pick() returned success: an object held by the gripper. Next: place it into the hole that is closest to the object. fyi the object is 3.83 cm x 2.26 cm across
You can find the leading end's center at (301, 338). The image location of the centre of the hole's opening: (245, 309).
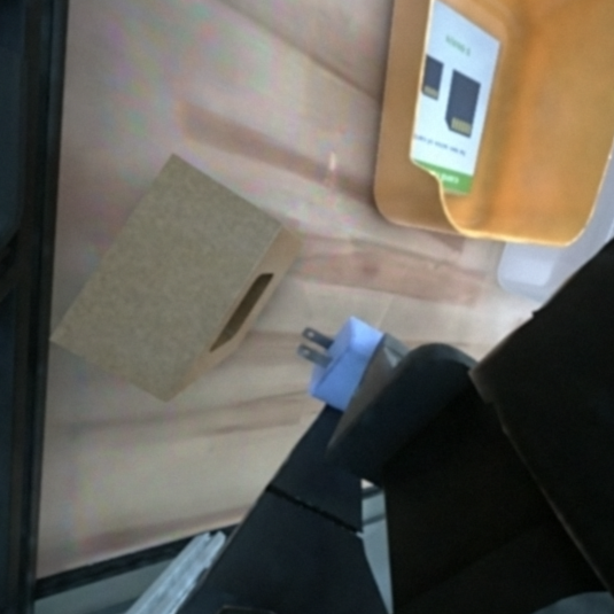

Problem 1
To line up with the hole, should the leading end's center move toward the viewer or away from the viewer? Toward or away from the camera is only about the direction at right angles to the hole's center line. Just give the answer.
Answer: Away
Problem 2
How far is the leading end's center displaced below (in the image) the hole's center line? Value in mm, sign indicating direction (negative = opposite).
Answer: -1.8
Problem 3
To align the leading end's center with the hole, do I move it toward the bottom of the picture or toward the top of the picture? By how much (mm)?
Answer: 1.8 mm down
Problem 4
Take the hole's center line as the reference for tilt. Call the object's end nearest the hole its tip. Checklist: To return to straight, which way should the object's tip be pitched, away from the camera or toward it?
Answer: The tip should be pitched 8° away from the camera.
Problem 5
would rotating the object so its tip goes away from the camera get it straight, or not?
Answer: yes
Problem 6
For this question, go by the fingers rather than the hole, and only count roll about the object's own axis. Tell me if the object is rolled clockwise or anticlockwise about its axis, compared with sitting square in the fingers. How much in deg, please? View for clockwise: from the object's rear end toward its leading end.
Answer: 0°
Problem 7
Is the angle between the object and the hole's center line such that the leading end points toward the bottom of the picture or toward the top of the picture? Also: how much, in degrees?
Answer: 3° down
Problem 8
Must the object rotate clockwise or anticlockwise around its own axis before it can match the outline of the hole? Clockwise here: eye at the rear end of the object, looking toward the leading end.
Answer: Clockwise
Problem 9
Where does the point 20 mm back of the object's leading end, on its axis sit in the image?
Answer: (337, 357)
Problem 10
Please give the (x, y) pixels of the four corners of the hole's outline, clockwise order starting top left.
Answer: (258, 273), (276, 272), (234, 337), (205, 356)
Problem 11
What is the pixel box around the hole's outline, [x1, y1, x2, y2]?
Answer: [205, 272, 276, 356]
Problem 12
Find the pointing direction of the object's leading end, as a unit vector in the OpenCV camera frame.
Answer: [-0.82, -0.52, -0.23]
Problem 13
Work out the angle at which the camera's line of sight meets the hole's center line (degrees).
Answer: 76
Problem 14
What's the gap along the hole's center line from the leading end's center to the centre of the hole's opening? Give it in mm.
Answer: 29.3 mm
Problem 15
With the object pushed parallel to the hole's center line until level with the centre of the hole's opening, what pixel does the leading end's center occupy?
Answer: (246, 305)
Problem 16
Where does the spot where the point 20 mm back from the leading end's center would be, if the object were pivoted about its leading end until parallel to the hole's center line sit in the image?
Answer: (337, 360)
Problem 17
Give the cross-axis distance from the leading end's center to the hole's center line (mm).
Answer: 3.8
